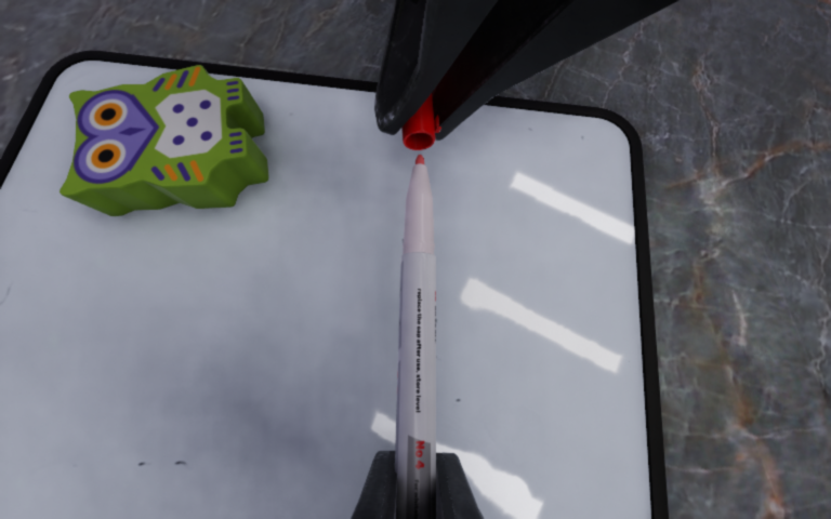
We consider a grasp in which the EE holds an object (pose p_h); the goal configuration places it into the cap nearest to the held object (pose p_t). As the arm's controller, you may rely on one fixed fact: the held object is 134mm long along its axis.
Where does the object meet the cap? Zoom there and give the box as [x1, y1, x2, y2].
[340, 90, 500, 250]
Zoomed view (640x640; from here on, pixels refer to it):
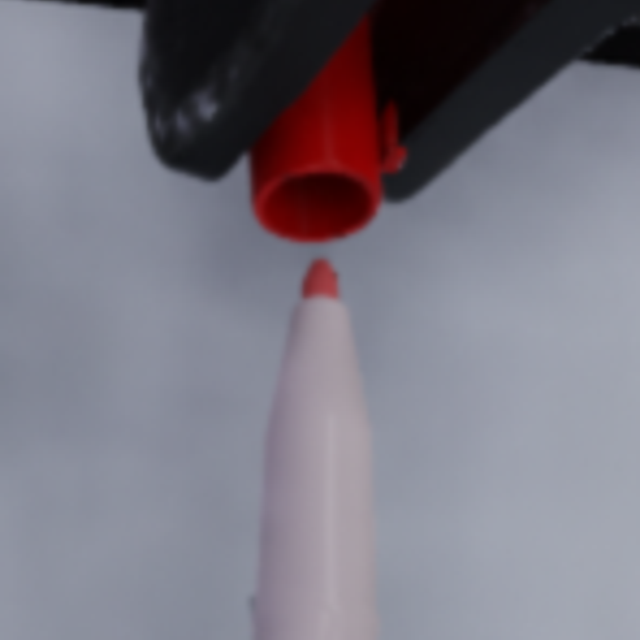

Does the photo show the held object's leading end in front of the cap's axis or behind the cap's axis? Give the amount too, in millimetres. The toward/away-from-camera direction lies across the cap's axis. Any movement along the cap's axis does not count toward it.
2.2 mm in front

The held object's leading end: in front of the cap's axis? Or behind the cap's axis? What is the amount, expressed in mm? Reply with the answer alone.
2.2 mm in front

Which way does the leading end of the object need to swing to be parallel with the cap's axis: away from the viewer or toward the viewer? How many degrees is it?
1° toward

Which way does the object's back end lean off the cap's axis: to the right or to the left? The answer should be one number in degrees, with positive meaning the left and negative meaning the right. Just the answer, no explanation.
5

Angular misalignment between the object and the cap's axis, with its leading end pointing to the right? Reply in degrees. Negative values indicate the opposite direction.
5

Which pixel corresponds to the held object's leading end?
(321, 261)

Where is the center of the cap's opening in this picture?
(317, 206)

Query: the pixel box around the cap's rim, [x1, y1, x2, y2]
[262, 172, 371, 237]

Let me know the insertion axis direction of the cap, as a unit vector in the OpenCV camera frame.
[-0.06, -0.97, 0.24]

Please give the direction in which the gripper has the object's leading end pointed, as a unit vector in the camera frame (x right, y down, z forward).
[0.02, -0.97, 0.25]

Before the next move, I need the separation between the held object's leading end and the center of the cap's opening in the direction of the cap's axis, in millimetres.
6.4

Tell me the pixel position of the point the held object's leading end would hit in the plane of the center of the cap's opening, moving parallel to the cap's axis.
(316, 189)

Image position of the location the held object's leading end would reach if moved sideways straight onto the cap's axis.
(322, 277)
